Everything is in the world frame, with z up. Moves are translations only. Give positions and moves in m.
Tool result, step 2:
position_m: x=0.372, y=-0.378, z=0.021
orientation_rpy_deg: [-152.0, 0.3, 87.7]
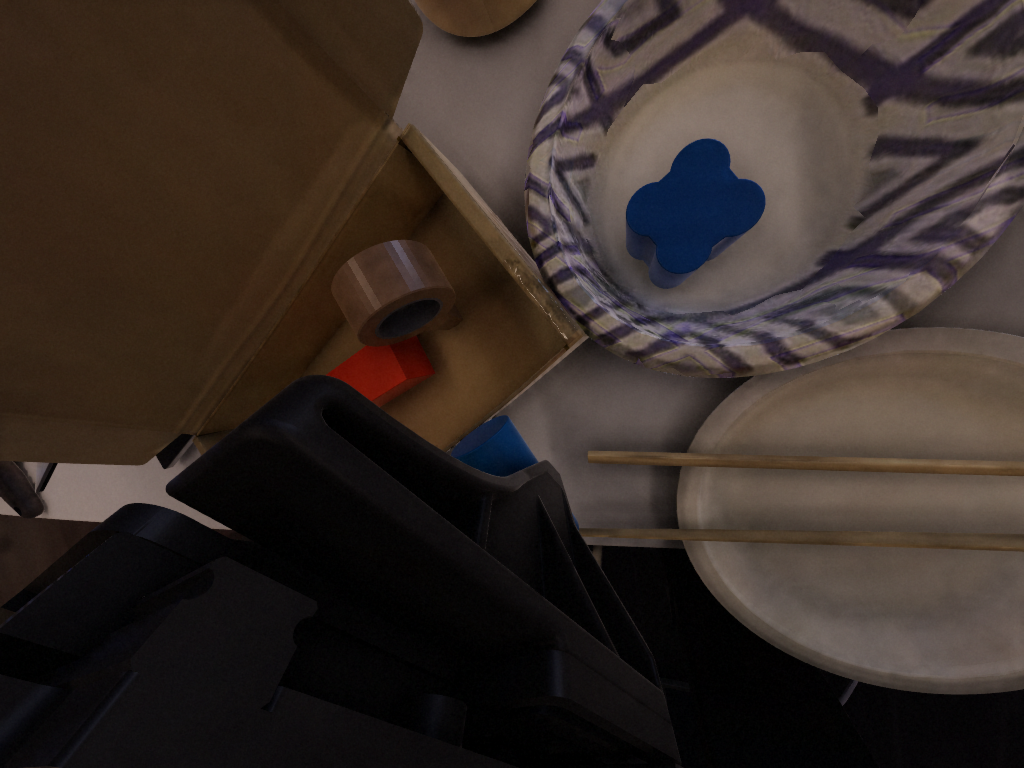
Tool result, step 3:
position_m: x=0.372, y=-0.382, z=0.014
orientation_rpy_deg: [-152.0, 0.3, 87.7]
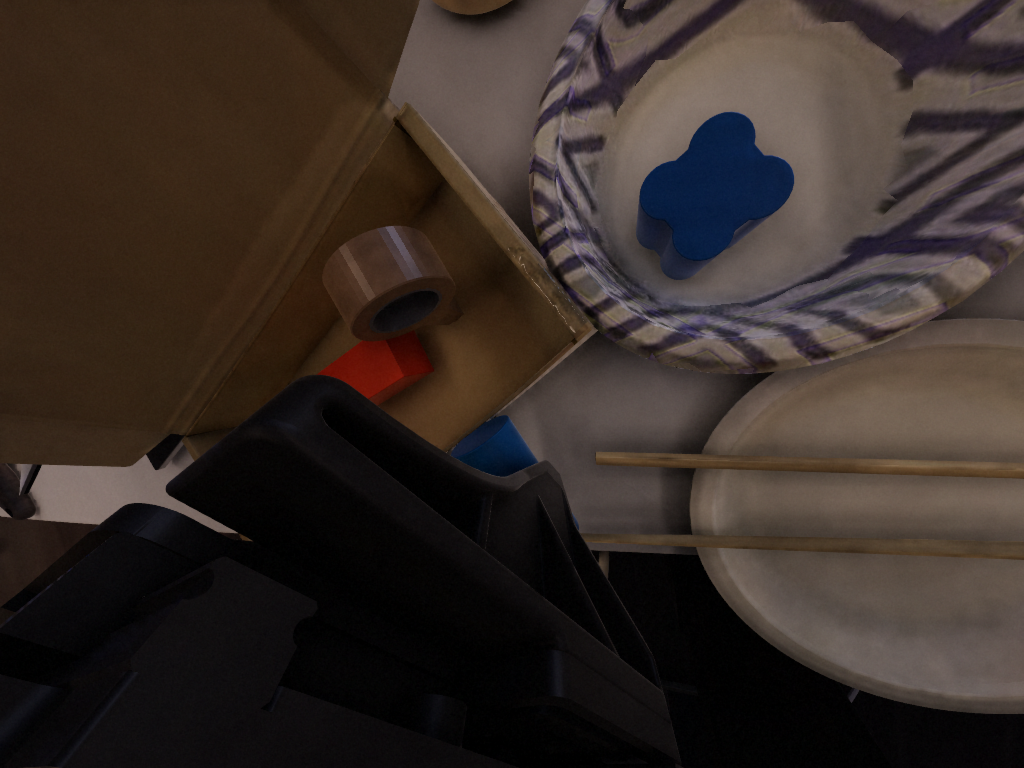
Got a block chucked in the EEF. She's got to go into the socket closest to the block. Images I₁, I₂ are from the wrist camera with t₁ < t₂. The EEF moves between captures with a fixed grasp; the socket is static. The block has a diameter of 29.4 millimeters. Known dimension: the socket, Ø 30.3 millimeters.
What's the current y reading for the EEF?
-0.382
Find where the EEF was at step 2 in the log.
x=0.372, y=-0.378, z=0.021
